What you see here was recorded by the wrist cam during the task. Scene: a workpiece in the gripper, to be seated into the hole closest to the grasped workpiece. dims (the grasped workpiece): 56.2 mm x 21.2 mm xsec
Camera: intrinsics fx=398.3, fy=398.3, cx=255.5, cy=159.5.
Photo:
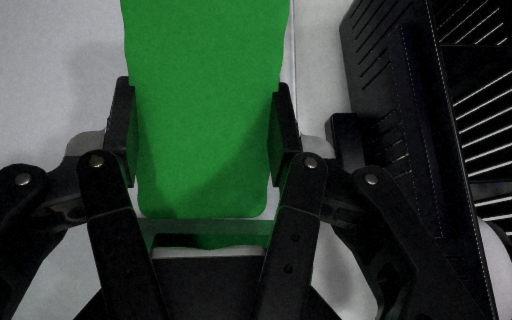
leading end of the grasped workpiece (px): (203, 205)
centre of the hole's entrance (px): (214, 245)
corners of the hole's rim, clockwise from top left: (154, 233), (271, 234), (279, 258), (148, 257)
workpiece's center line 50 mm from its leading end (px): (205, 107)
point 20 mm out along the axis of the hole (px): (216, 205)
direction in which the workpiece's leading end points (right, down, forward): [-0.08, 0.85, 0.52]
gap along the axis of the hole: 17.3 mm
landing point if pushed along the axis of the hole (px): (202, 238)
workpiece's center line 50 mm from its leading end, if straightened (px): (208, 98)
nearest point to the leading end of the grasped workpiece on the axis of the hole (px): (216, 211)

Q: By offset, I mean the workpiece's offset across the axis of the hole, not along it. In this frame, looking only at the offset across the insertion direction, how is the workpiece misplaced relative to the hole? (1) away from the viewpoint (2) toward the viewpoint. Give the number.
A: 1

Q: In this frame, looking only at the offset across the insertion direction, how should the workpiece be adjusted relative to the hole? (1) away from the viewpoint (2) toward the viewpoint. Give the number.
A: 2

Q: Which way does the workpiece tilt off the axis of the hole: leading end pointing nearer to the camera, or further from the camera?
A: further

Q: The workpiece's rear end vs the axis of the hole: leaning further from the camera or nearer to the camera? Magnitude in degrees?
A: nearer, 14.5°

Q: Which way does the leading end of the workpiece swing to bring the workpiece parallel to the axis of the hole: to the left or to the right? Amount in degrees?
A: left, 1.0°

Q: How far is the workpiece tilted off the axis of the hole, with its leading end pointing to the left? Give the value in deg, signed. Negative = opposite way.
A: -1.0

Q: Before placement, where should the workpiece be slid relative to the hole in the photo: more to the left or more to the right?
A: It should be slid more to the right.

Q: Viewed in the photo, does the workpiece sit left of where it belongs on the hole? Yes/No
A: Yes

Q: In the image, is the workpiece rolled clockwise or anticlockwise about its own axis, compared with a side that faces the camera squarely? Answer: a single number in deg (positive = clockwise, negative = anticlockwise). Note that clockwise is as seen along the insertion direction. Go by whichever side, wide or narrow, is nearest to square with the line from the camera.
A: -0.8
